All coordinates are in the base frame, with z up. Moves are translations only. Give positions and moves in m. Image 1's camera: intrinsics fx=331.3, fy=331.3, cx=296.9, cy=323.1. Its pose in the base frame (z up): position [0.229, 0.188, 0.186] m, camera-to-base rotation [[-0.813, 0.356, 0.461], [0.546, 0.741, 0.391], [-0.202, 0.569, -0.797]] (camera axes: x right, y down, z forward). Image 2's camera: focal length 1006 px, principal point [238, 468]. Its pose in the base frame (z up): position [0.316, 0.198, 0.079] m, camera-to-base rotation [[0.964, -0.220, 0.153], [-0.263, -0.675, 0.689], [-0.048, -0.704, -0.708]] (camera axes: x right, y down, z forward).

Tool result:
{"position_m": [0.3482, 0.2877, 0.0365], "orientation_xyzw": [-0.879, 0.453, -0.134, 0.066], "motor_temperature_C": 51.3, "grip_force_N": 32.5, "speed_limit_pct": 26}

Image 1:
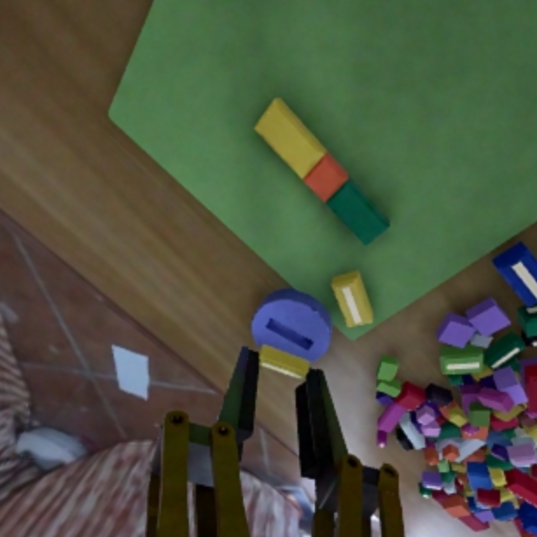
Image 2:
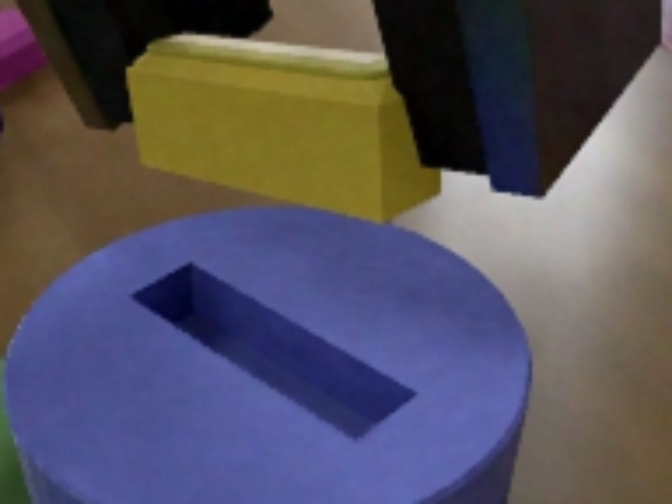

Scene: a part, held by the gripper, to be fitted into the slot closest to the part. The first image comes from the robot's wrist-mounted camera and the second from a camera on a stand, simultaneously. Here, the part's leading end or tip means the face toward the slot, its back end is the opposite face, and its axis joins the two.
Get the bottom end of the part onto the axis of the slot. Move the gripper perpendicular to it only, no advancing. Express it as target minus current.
[-0.0032, -0.0043, 0.0000]
